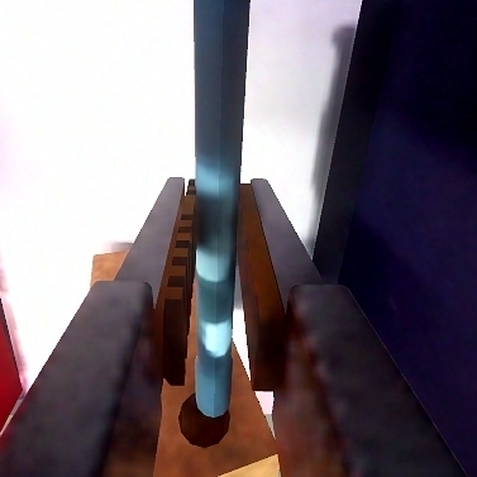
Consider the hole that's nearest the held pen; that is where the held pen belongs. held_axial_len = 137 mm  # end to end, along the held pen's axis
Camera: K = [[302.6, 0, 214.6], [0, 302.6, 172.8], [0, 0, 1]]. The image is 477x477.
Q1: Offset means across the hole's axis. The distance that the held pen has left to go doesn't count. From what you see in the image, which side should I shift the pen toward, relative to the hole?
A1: The left

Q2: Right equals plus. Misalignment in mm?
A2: 2.6 mm

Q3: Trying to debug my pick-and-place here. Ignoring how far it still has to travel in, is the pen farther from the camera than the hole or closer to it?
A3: Farther

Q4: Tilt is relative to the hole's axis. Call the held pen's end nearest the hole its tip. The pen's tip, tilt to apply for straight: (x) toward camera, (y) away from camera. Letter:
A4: x
